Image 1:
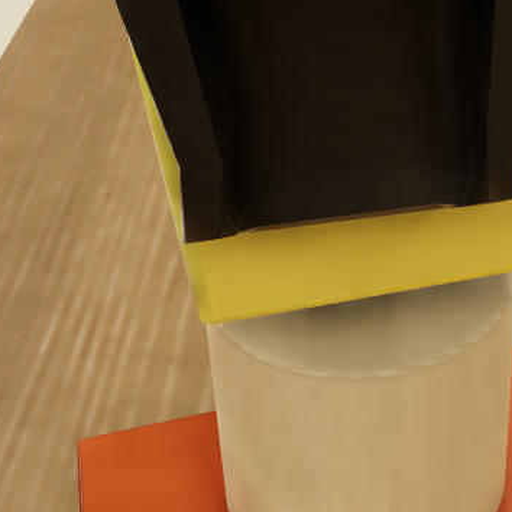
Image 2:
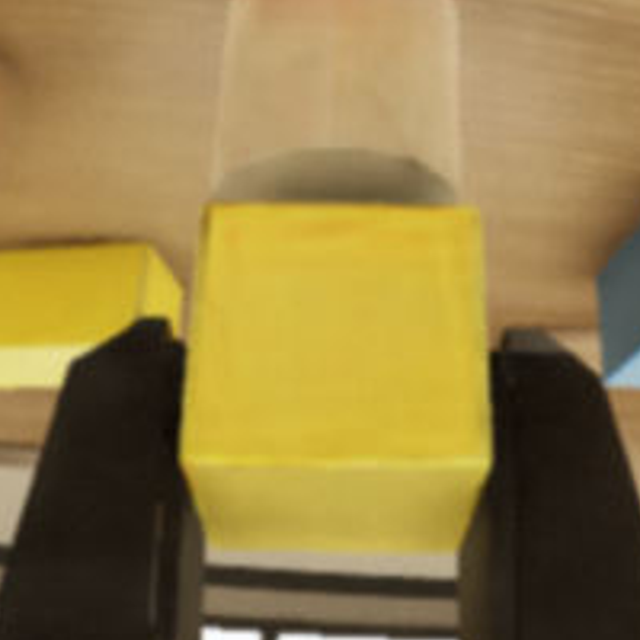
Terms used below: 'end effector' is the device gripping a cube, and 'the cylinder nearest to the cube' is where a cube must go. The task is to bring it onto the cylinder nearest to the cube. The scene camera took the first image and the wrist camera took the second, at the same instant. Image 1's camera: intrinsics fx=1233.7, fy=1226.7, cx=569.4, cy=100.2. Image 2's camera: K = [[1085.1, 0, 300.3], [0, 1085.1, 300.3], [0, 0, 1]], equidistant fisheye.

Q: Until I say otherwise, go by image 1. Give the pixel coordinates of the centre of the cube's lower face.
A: (362, 198)
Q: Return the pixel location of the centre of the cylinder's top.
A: (362, 264)
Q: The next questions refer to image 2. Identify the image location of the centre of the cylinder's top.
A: (336, 214)
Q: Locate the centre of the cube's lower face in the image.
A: (339, 272)
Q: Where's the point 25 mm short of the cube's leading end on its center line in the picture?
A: (336, 477)
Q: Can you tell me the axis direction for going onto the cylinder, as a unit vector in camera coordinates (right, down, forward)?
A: [0.05, -0.91, 0.41]
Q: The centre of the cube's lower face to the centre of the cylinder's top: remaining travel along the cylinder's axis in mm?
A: 7.5 mm
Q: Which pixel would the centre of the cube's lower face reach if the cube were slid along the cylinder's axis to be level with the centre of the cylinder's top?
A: (341, 214)
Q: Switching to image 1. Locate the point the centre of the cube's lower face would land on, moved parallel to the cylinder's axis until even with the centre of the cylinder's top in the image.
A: (363, 260)
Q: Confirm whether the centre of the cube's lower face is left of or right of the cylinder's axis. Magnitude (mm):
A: right, 0.1 mm
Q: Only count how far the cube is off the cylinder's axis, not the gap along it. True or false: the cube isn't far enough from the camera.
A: False
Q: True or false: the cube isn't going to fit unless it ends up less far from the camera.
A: True
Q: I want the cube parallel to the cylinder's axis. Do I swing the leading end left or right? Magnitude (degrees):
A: left, 6 degrees
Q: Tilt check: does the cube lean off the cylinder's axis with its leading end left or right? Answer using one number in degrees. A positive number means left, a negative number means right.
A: -6
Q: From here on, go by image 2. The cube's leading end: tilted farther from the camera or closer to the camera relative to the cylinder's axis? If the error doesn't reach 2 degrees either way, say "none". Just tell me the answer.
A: farther
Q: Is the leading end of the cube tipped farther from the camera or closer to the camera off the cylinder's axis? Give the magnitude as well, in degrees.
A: farther, 6 degrees
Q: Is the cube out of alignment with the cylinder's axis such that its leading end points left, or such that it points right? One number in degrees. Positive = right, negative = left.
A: -1
